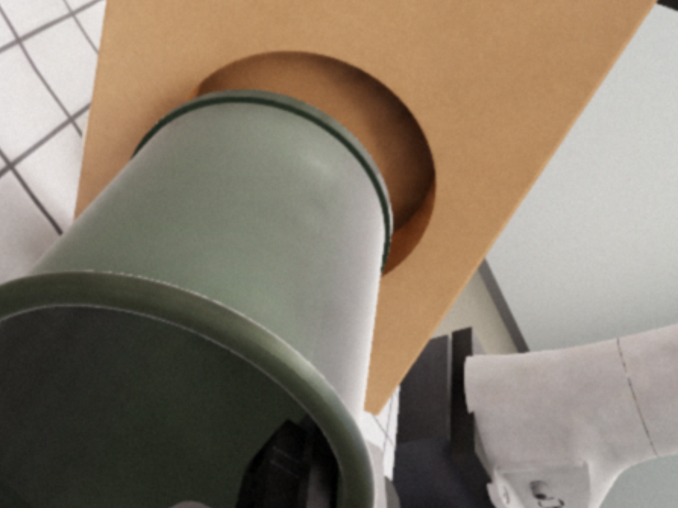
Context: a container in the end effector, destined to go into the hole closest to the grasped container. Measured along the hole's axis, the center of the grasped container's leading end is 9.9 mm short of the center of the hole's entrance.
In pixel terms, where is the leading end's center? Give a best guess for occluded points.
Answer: [256, 218]

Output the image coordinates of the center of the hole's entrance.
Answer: [295, 186]

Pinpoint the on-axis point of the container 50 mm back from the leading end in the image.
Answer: [209, 319]

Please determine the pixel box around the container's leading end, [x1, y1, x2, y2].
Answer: [130, 88, 392, 322]

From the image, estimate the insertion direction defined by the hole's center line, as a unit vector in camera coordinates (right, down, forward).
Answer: [0.23, -0.57, 0.79]

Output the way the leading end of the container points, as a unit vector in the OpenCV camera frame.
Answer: [0.22, -0.55, 0.81]

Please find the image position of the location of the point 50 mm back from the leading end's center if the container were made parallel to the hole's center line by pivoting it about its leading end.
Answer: [208, 322]

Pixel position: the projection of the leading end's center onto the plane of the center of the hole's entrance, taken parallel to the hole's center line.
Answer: [263, 202]

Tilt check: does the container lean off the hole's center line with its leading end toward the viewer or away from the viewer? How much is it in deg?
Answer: Away, 1°

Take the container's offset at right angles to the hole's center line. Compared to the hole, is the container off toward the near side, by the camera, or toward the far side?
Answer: Toward the far side, 10.1 mm.

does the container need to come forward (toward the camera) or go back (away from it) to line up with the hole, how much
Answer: forward, 10.1 mm

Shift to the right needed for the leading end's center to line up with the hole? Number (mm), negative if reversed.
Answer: +7.2

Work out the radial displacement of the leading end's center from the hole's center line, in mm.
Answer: 12.4 mm
